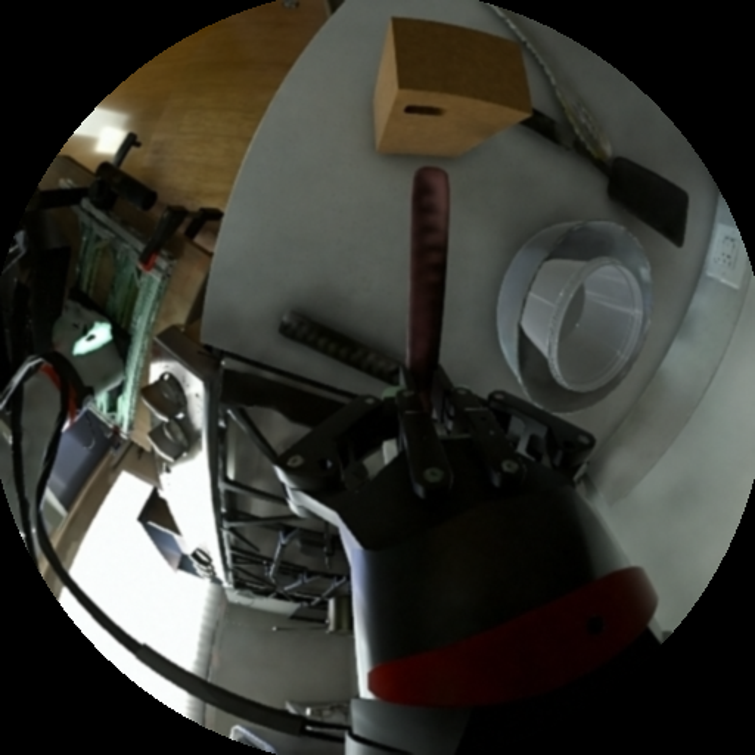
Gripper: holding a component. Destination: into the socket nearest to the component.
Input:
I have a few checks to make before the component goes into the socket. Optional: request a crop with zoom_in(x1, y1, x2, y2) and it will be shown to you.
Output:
zoom_in(240, 40, 520, 320)
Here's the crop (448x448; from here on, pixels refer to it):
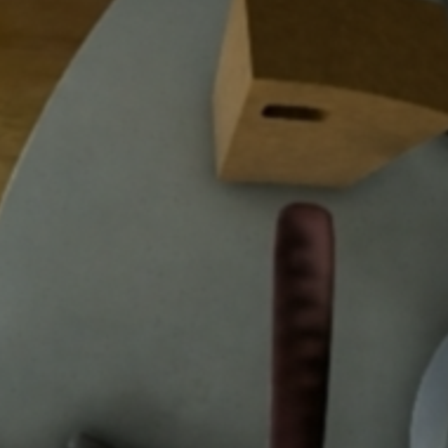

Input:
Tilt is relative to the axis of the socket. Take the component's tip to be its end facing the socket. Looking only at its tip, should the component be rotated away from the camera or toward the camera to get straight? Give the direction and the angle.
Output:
Away from the camera, 4°

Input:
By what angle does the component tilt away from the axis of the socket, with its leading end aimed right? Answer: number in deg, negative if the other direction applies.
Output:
1

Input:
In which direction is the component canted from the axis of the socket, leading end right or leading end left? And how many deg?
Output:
Right, 1°

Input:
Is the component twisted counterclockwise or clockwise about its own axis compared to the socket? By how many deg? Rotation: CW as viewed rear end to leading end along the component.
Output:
Counterclockwise, 2°

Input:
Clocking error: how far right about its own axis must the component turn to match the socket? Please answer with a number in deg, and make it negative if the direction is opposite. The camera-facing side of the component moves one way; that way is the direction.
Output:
2

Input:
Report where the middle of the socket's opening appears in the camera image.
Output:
x=296, y=113

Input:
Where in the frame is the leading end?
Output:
x=303, y=203

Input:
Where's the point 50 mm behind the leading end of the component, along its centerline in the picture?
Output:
x=302, y=354

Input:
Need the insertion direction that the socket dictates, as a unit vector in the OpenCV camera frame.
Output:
[-0.05, -0.86, -0.51]

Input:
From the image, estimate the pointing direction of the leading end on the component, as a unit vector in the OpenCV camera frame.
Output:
[-0.03, -0.82, -0.57]

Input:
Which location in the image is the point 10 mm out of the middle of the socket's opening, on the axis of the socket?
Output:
x=298, y=138

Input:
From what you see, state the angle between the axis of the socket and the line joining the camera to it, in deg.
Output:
64°

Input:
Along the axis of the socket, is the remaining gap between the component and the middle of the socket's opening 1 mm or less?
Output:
No

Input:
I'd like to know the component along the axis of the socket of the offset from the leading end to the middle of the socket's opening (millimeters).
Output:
33 mm

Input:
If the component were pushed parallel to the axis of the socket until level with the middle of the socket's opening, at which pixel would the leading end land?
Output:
x=297, y=113

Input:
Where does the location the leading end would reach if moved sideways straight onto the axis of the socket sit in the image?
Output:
x=301, y=203
